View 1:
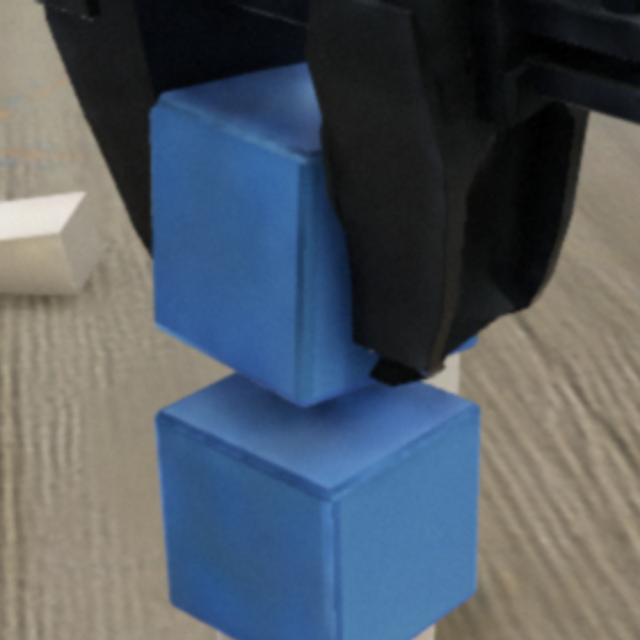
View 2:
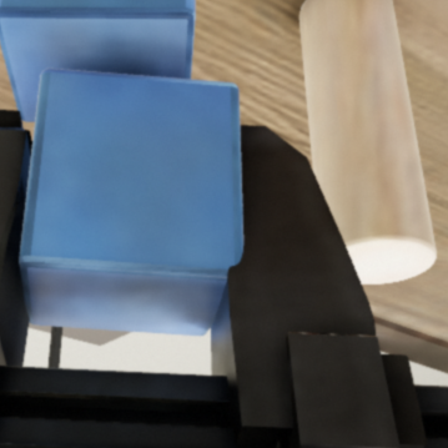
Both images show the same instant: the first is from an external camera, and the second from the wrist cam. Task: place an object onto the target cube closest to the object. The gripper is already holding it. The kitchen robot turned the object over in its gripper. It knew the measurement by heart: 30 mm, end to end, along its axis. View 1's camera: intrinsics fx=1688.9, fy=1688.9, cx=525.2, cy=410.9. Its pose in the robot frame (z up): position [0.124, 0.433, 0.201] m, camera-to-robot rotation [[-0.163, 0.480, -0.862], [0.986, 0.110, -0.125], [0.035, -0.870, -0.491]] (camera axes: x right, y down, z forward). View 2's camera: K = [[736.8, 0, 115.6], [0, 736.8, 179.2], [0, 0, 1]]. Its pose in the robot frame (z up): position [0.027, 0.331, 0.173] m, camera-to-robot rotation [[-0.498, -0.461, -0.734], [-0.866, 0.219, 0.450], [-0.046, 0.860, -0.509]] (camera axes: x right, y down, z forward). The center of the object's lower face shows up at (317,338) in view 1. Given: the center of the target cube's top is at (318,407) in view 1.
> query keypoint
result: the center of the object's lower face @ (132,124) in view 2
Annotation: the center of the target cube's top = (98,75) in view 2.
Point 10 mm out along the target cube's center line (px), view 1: (316,333)
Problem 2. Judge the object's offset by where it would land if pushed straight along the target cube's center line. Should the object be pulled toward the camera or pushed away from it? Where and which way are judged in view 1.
pulled
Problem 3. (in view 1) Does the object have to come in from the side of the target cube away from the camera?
Yes
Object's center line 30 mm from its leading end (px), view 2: (123,303)
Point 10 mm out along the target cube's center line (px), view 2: (94,126)
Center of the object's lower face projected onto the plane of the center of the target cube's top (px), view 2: (133,97)
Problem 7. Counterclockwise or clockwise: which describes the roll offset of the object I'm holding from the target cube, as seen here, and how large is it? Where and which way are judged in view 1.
Clockwise, 6°.
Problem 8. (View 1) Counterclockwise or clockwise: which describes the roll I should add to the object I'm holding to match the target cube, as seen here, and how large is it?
Counterclockwise, 6°.
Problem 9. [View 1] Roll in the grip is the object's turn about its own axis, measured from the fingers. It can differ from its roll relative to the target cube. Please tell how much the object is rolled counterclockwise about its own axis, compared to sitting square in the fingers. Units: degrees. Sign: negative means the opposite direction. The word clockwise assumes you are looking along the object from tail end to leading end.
-5
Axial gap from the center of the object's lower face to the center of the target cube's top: 5.4 mm
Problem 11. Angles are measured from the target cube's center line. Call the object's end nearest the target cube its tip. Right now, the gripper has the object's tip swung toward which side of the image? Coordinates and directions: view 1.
Left
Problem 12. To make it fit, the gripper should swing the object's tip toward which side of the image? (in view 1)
Right
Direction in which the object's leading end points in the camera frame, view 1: [-0.08, 0.89, 0.45]
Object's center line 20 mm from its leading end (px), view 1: (321,184)
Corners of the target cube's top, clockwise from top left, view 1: (147,411), (309,331), (486,403), (330,497)
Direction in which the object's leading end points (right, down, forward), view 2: [0.05, -0.89, 0.45]
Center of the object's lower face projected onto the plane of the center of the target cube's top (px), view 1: (318,376)
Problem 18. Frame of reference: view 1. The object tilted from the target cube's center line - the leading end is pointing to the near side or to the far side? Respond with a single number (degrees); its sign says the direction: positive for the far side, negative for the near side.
-2
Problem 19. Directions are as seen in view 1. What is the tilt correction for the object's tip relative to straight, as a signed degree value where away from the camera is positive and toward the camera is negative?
+2°
